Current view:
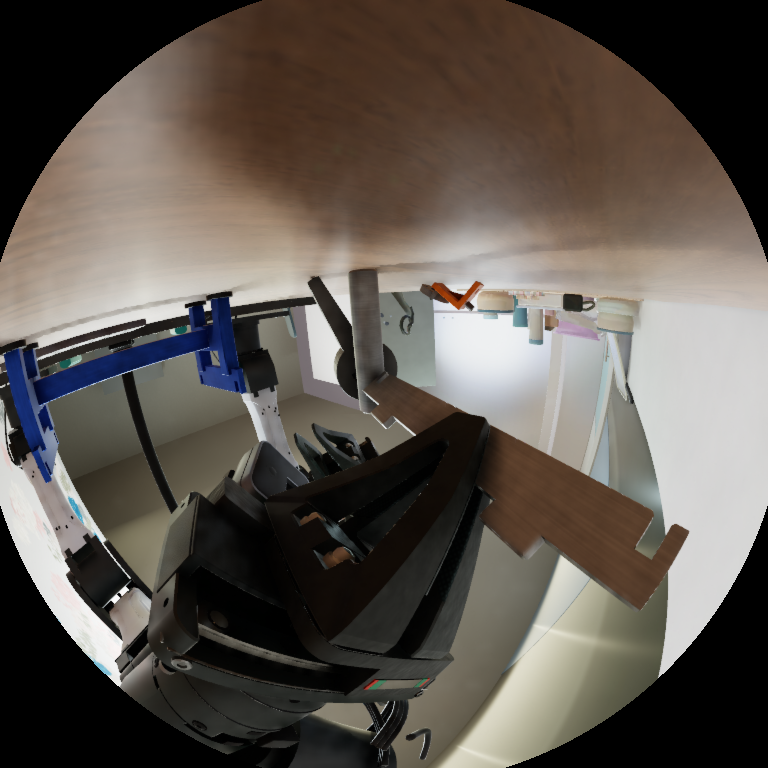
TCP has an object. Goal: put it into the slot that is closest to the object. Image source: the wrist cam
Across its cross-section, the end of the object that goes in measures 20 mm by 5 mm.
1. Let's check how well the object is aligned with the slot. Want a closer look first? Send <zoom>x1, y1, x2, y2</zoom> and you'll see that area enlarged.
<zoom>320, 310, 430, 420</zoom>
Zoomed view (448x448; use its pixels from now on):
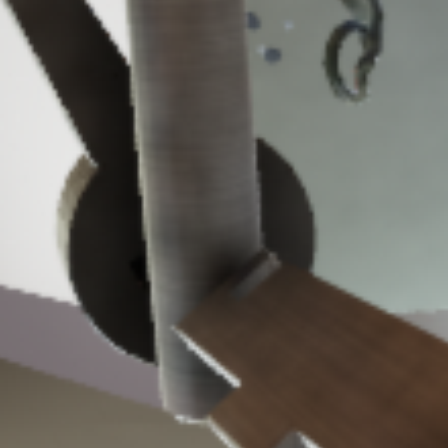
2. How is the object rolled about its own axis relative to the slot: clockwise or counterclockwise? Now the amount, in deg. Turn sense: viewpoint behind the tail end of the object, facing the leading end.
counterclockwise, 7°
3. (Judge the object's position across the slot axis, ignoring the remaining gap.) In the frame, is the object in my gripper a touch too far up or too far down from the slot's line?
down
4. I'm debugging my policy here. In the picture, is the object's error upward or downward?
Downward
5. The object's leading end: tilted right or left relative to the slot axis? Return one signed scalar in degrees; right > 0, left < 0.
-5
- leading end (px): (226, 297)
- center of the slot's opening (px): (195, 249)
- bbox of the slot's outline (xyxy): [128, 194, 260, 304]
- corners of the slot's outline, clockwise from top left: (128, 263), (237, 194), (260, 235), (153, 304)
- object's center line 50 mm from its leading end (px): (355, 383)
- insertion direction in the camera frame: [-0.27, -0.27, 0.92]
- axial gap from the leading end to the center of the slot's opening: 27.9 mm
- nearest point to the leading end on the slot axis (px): (231, 287)
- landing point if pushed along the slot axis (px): (190, 258)
